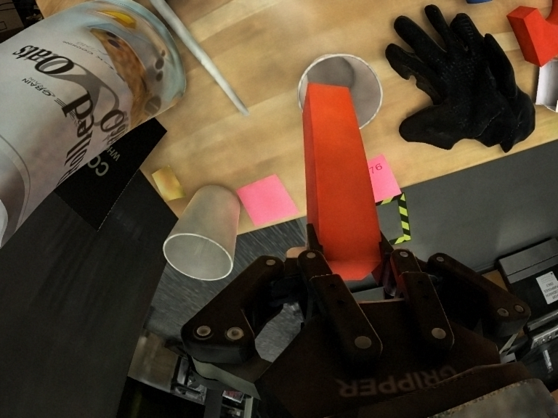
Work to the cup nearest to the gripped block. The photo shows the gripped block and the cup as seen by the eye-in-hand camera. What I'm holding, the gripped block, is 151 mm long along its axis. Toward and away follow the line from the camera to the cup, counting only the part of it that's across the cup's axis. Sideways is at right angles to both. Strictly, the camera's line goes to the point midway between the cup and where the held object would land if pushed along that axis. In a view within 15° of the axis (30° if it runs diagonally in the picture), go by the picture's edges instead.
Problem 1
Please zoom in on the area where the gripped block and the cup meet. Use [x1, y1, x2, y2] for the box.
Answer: [180, 0, 450, 270]
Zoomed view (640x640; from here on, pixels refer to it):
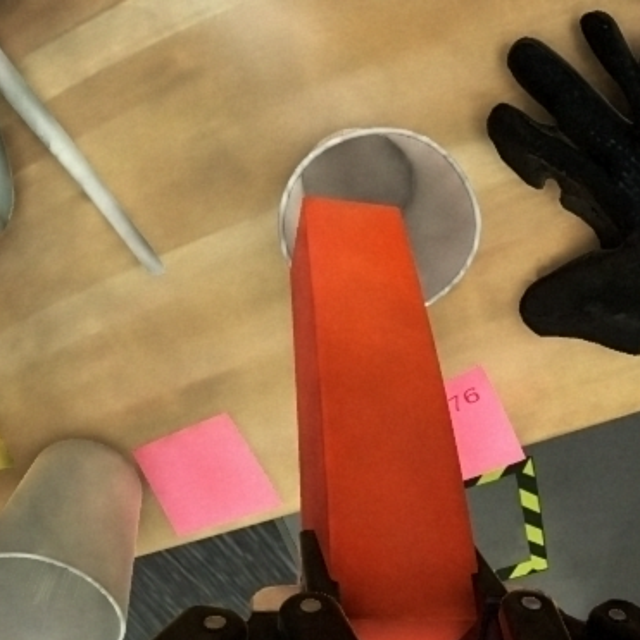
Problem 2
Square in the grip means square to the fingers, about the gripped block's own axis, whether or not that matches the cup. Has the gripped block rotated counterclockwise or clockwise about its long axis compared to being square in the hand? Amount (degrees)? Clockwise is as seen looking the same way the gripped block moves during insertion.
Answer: Clockwise, 5°
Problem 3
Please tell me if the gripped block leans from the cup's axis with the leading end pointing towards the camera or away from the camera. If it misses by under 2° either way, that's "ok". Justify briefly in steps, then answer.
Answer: Leading end at (342, 240)
50 mm back along its center line: (356, 334)
If it were straight, that would be at (355, 288)
The difference has a component of 48.1 px away from the camera
At about 2.92 px/mm, that's 48.1 / 2.92 = 16.5 mm
Its back end leans asin(16.5 / 50) = 19° that way, so its leading end points towards the camera
=> Towards
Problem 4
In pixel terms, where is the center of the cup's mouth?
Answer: (381, 227)
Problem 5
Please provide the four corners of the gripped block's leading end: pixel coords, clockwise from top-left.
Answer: (302, 194), (399, 206), (377, 281), (289, 272)
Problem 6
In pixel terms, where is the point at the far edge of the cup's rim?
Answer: (411, 310)
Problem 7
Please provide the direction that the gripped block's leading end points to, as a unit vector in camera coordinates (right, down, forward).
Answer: [0.02, -0.87, 0.50]
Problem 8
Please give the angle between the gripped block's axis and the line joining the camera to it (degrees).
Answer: 38°
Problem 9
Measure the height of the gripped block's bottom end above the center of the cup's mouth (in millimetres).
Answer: 8.3 mm
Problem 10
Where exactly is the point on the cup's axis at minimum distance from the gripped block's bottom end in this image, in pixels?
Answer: (384, 234)
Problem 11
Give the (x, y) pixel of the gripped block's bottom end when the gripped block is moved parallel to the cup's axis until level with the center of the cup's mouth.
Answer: (340, 233)
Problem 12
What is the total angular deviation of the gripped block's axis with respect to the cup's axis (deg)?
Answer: 20°
